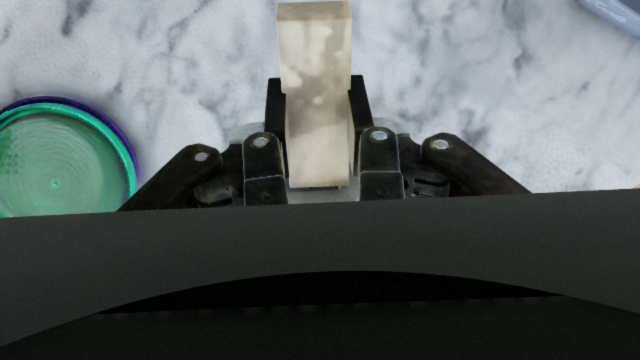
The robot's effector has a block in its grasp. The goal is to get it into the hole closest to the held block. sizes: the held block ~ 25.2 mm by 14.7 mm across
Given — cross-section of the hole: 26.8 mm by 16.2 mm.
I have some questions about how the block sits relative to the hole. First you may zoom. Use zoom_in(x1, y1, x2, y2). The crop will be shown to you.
zoom_in(150, 0, 430, 280)
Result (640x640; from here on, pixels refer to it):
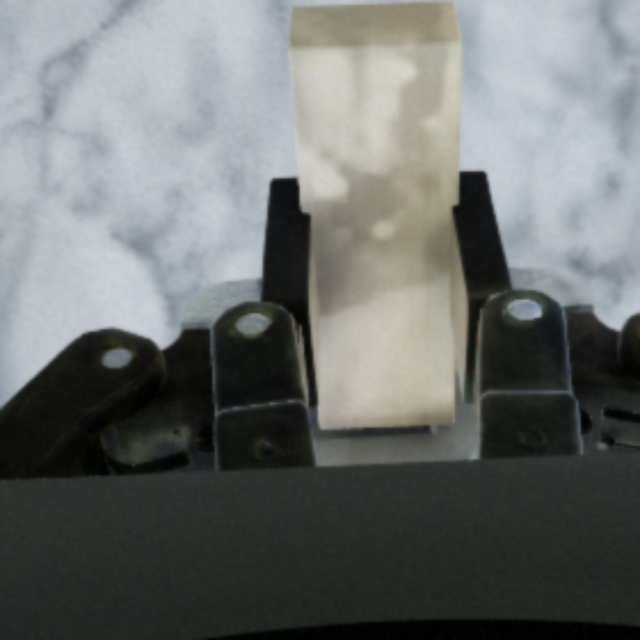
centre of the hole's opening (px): (364, 406)
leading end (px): (385, 402)
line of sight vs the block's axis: 48°
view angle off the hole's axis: 44°
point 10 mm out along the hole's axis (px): (362, 368)
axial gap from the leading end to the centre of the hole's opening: 1.2 mm
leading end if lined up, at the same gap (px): (364, 401)
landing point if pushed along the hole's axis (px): (385, 406)

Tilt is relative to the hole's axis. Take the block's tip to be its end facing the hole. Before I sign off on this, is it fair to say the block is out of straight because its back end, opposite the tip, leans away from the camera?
Yes

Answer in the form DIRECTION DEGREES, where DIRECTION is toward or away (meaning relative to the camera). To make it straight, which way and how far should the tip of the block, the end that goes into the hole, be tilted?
away 4
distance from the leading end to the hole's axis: 4.1 mm
